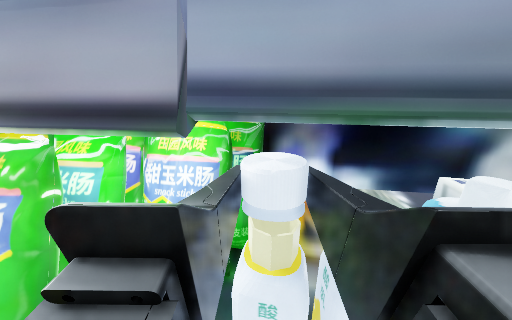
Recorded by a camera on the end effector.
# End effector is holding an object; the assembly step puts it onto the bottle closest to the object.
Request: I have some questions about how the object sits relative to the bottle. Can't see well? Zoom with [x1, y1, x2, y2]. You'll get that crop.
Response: [200, 150, 320, 270]
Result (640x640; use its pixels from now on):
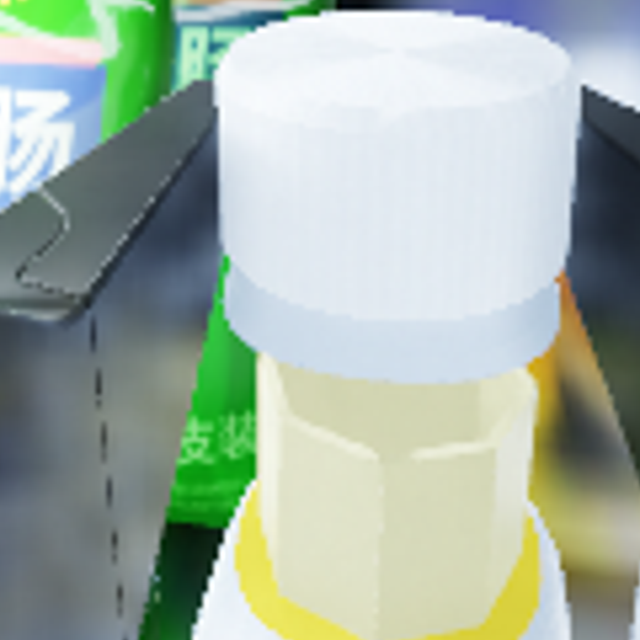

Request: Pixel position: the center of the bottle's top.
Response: (394, 369)

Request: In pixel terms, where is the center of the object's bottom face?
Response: (390, 281)

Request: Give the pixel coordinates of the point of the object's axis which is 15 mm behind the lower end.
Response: (393, 155)

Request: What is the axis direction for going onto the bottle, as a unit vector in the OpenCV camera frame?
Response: [-0.01, 0.96, 0.29]

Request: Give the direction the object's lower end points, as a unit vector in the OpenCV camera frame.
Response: [0.00, 0.96, 0.28]

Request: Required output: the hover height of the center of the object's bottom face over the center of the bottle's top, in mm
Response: 11.0

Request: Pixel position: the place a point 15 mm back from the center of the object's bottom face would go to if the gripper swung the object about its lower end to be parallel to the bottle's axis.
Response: (395, 155)

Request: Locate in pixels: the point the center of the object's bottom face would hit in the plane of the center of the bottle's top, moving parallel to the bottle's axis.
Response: (386, 368)

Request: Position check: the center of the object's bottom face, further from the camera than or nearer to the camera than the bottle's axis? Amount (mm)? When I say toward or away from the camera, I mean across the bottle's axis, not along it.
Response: 0.2 mm further

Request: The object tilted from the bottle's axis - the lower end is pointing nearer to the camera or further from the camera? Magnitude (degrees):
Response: 0 degrees
